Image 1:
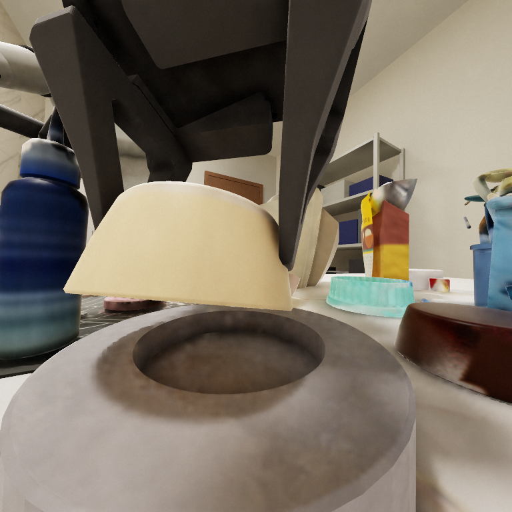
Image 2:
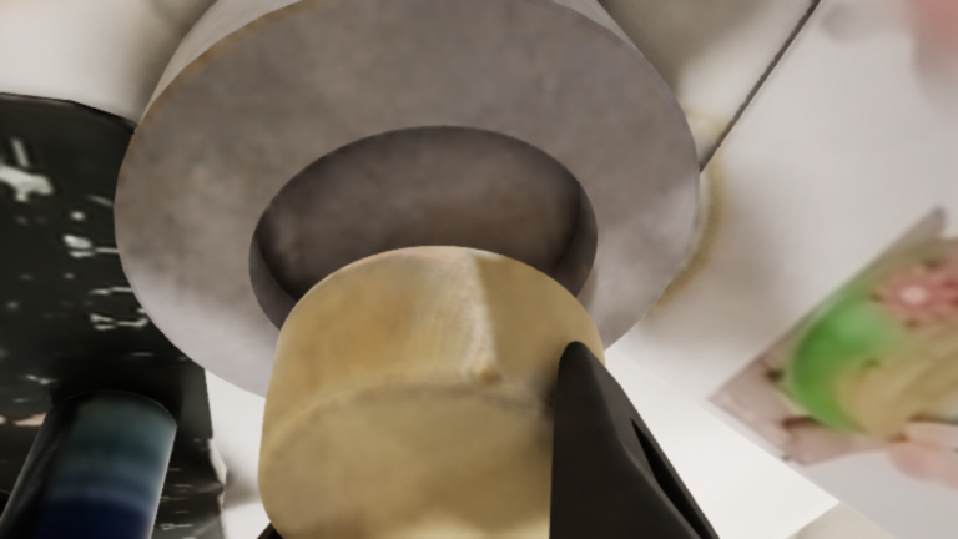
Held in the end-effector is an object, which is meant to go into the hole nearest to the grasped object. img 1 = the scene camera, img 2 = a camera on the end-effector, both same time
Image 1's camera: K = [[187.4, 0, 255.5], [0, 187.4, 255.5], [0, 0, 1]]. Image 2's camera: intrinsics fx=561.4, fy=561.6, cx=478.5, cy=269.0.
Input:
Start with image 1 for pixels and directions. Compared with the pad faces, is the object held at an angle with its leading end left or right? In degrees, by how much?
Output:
0 deg
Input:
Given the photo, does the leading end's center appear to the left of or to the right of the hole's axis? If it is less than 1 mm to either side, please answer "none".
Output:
Left
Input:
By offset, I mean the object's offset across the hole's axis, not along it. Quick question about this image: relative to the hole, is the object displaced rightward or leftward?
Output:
It's displaced leftward.
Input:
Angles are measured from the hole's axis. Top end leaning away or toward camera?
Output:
away
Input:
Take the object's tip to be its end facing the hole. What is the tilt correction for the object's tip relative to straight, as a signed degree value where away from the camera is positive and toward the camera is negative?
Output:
+13°
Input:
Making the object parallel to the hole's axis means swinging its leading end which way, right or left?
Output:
Right
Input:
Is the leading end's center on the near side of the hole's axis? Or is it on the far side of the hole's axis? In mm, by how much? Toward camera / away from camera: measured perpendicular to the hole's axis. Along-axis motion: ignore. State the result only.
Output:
7.9 mm to the near side
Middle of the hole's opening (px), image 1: (233, 333)
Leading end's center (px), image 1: (194, 303)
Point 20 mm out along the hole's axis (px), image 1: (235, 282)
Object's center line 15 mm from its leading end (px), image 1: (201, 260)
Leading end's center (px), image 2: (441, 380)
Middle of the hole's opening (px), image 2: (431, 275)
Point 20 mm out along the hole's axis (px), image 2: (443, 356)
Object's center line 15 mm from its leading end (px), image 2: (437, 440)
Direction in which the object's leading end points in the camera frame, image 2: [-0.01, -0.55, 0.83]
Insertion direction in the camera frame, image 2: [-0.16, -0.70, 0.69]
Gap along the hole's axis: 14.0 mm
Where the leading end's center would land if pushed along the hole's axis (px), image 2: (433, 327)
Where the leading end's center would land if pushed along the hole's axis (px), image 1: (193, 344)
